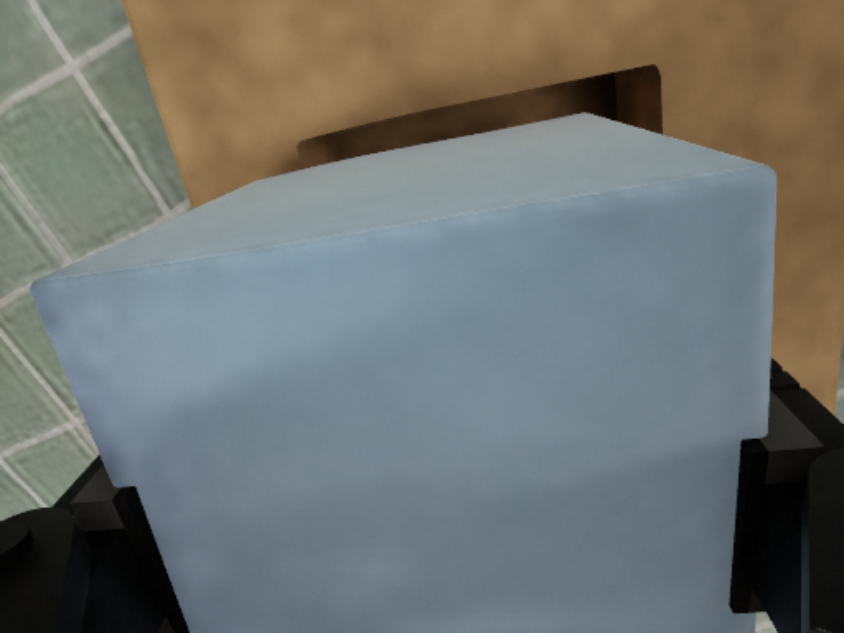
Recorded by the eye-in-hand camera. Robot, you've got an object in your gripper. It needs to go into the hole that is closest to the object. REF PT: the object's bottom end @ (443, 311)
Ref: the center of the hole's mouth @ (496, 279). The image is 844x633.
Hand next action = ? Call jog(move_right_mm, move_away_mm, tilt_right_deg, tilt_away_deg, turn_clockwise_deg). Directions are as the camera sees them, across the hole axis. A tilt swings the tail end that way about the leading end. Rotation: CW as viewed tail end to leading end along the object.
jog(12.1, -4.7, 0, 1, 0)

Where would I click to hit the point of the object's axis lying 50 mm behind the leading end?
(435, 439)

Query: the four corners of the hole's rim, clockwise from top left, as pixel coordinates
(294, 135), (660, 62), (669, 403), (372, 439)

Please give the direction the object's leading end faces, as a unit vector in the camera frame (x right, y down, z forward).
[0.06, -0.37, 0.93]

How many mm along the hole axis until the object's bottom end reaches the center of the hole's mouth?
6 mm

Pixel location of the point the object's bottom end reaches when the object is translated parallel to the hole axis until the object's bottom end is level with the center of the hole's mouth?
(444, 301)

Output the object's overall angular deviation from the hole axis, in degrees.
1 deg
